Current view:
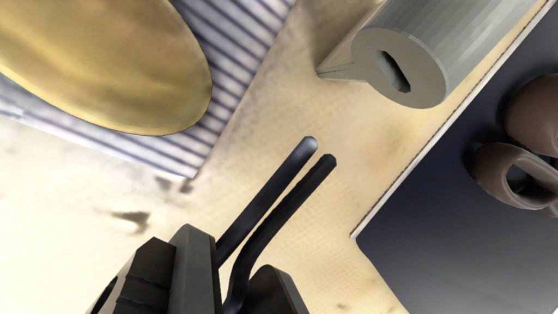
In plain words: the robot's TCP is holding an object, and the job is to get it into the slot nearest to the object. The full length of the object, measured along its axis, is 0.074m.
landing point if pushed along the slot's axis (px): [396, 69]
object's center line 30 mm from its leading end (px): [244, 238]
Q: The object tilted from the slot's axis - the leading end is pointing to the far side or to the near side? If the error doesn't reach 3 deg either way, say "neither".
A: far side
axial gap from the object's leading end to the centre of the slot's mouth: 25.6 mm
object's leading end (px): [324, 147]
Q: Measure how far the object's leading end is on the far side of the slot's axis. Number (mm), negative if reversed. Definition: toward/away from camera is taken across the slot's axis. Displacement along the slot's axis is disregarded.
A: -2.3
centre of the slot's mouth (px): [392, 72]
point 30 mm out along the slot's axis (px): [311, 160]
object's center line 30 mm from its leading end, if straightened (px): [244, 234]
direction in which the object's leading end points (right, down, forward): [0.66, -0.75, 0.02]
